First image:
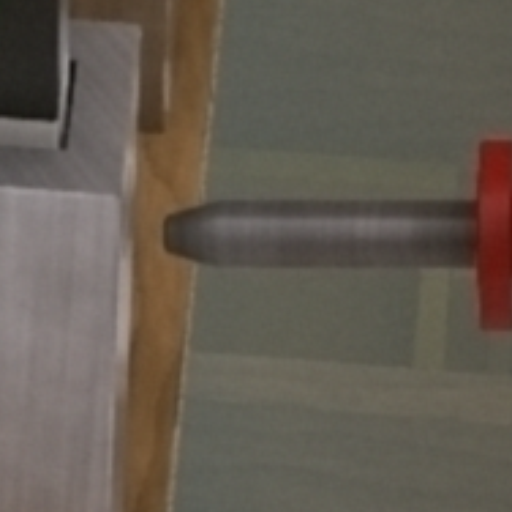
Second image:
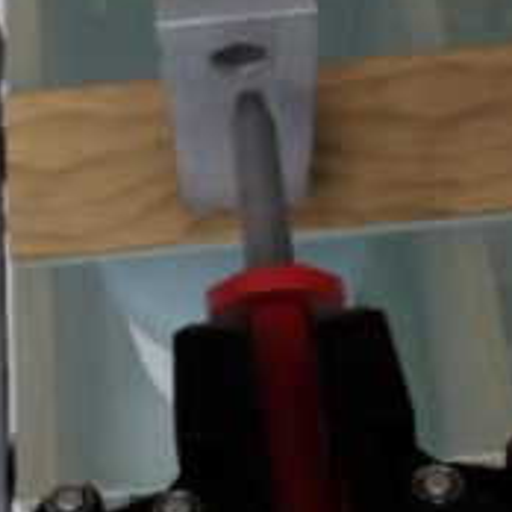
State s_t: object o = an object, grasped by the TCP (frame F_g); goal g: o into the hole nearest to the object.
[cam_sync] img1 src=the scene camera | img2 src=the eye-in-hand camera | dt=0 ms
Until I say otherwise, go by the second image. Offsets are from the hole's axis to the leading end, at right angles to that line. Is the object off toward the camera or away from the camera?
away from the camera

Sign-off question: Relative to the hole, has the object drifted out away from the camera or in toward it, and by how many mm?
Out away from the camera, 4.1 mm

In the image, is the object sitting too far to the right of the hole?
Yes

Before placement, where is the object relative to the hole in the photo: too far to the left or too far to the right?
It's too far to the right.

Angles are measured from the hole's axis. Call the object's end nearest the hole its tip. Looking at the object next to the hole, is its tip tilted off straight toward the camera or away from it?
Its tip is tilted off away from the camera.
